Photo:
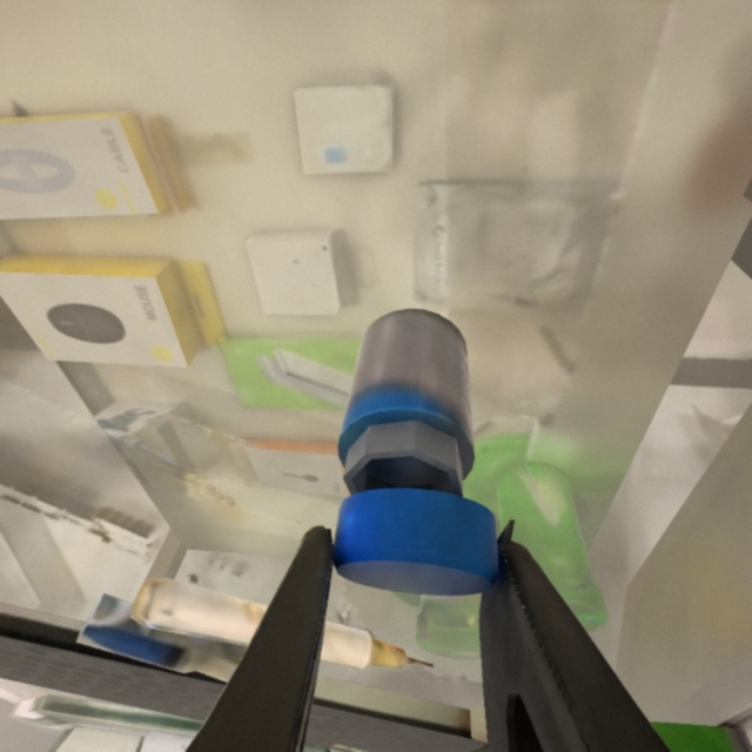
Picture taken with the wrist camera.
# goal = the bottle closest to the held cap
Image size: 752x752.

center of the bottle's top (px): [402, 488]
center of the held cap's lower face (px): [416, 517]
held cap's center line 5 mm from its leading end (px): [414, 548]
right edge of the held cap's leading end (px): [495, 524]
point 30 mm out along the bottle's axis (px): [386, 698]
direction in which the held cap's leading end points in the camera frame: [0.10, -0.82, 0.57]
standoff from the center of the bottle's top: 3.7 mm
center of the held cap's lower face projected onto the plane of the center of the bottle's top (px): [417, 498]

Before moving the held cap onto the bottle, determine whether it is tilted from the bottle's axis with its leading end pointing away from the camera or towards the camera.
towards

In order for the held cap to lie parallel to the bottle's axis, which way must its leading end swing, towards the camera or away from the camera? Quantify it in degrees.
away, 14 degrees

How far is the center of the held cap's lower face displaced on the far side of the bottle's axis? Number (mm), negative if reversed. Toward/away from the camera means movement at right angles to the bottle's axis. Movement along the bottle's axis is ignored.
2.4

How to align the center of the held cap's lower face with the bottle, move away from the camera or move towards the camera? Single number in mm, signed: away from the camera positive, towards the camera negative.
-2.4

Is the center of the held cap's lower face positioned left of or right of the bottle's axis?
right

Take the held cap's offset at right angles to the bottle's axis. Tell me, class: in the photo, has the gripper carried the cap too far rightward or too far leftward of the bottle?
It has carried it too far rightward.
